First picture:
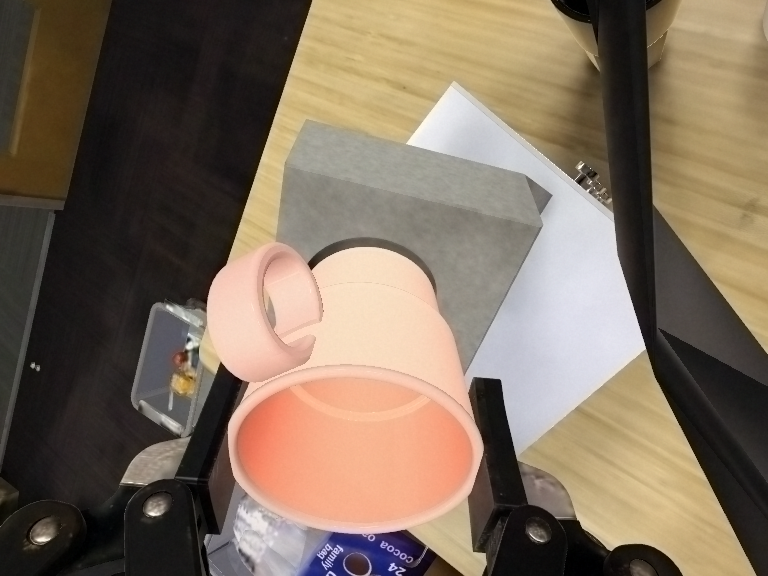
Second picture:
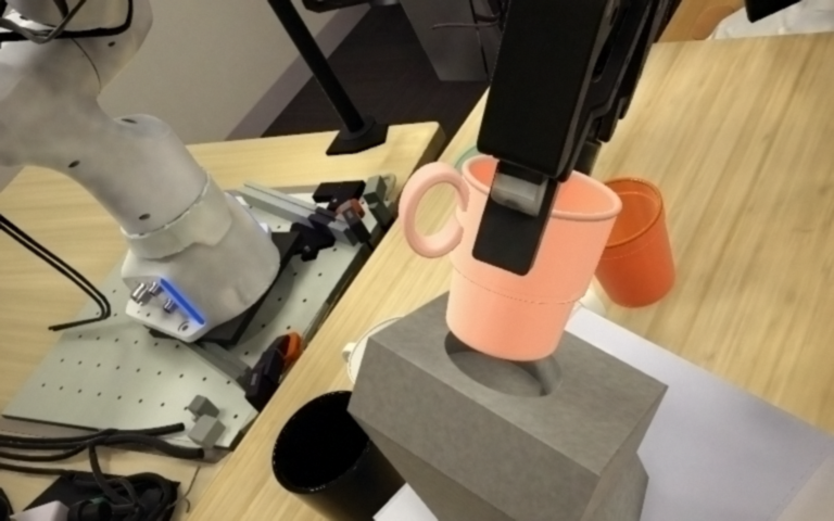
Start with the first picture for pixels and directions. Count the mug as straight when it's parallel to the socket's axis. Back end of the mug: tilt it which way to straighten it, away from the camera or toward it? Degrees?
Away from the camera, 5°
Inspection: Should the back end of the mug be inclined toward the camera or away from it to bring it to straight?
The back end should be inclined 5° away from the camera.
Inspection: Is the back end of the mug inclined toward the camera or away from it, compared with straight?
The back end is inclined 5° toward the camera.
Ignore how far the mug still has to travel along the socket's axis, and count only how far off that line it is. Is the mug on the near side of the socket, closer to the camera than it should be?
Yes
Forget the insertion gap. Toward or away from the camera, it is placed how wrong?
Too much toward the camera
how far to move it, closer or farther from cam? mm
farther, 5 mm
